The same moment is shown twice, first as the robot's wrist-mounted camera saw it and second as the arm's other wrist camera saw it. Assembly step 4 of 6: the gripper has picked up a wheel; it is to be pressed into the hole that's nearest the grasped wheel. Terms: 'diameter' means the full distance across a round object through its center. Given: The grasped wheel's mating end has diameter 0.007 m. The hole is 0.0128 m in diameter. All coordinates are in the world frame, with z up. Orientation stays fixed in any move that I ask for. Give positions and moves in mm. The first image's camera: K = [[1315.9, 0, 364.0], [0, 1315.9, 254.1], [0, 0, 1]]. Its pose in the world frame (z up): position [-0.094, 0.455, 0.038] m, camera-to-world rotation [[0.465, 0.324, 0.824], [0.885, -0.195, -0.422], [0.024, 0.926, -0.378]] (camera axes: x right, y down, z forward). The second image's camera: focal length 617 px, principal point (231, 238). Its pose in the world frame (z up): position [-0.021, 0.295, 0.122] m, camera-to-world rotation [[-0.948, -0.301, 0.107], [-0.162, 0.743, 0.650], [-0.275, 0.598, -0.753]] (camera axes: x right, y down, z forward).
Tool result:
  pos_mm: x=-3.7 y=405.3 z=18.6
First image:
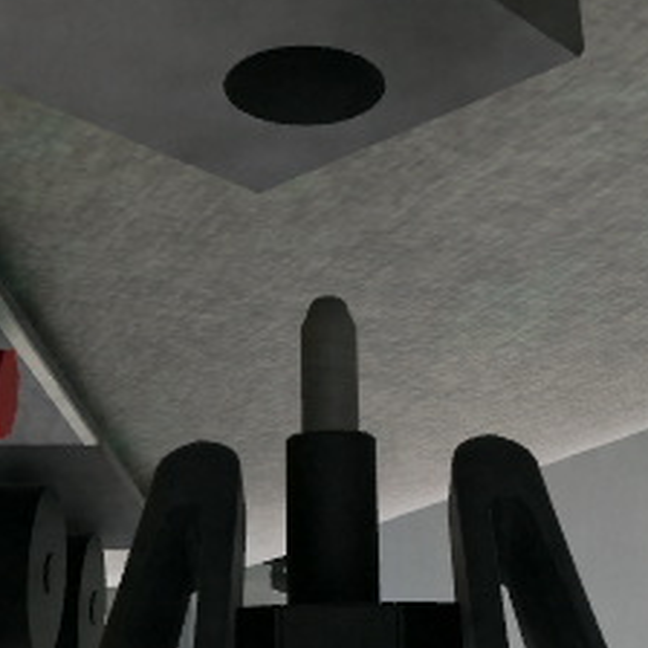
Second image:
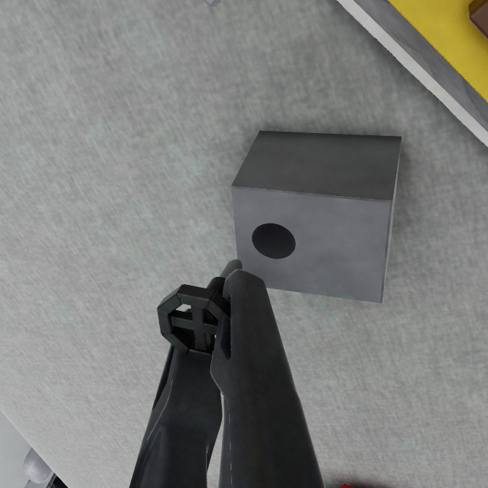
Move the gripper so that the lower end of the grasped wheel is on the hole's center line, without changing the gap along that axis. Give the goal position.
x=-10.6 y=407.2 z=18.6

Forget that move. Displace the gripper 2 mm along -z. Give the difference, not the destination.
x=0.0 y=0.0 z=-2.0
